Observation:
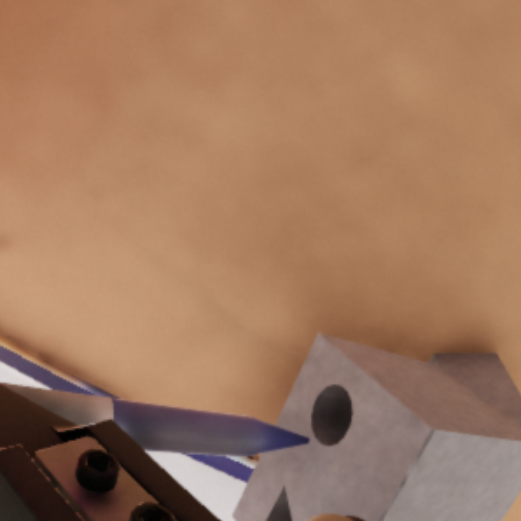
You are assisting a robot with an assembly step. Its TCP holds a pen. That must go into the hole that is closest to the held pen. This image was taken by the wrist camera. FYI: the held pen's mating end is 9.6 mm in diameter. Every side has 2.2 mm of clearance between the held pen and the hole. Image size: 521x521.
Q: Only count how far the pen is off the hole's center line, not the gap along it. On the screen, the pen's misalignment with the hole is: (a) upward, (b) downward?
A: (b) downward

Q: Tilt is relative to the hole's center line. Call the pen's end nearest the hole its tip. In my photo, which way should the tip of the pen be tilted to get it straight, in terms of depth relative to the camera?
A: Away from the camera

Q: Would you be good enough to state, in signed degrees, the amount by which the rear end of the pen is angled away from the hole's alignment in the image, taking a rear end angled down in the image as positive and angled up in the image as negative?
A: +2.9°

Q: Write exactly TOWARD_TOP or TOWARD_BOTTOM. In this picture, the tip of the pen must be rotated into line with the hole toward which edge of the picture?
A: TOWARD_BOTTOM

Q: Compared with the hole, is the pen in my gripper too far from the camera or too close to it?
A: It's too far from the camera.

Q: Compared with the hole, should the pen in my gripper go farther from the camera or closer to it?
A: It should go closer to the camera.

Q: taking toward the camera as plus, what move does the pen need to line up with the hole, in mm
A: +5.9 mm
